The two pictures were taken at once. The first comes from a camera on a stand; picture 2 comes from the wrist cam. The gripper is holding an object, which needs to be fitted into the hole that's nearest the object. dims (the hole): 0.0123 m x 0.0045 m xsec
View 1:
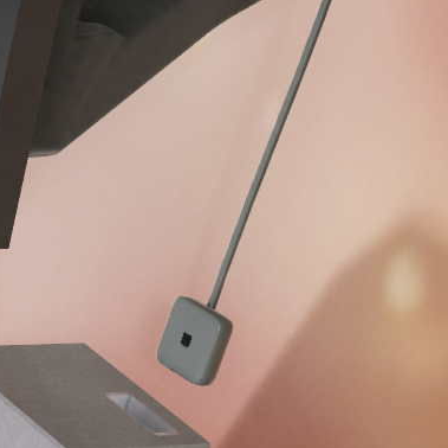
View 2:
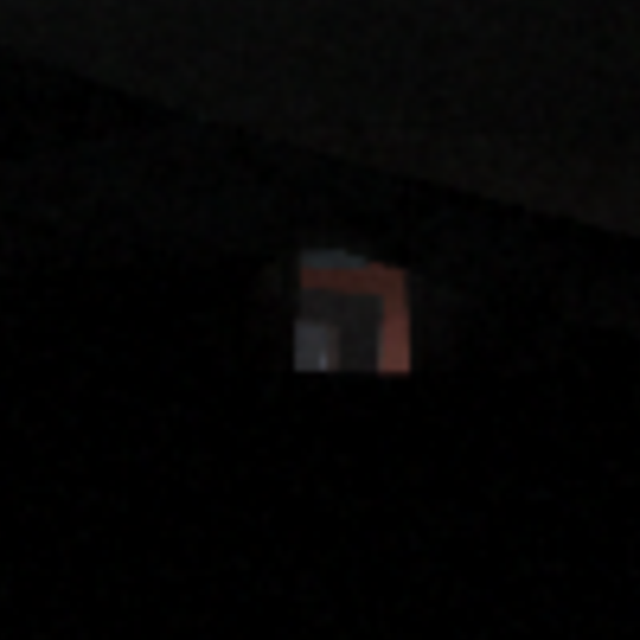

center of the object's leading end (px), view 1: (181, 375)
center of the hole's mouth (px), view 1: (141, 413)
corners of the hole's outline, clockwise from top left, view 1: (106, 395), (130, 394), (177, 431), (153, 433)
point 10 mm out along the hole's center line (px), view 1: (158, 353)
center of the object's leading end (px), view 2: (301, 256)
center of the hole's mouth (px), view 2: (246, 341)
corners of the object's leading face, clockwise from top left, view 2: (228, 237), (374, 244), (375, 276), (226, 268)
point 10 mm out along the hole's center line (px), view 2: (255, 262)
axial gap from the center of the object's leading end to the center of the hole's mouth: 8 mm
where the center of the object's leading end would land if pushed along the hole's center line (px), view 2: (292, 319)
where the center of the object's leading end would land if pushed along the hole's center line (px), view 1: (167, 423)
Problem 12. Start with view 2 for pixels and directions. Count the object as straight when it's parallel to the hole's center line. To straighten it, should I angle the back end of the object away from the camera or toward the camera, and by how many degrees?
Toward the camera, 8 degrees
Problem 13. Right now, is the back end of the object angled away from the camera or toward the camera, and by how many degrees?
Away from the camera, 8 degrees
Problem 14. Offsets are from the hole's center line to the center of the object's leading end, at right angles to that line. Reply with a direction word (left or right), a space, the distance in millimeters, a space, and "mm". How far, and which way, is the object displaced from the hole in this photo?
right 3 mm
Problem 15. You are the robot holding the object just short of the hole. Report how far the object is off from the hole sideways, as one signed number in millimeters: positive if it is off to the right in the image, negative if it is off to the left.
+3 mm
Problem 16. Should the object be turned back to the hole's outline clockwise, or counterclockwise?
clockwise
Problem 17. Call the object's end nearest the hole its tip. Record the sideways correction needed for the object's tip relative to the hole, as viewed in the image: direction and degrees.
Left, 2°
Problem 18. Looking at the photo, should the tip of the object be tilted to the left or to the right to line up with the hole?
To the left.
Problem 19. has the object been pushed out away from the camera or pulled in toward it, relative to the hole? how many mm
pushed out away from the camera, 3 mm
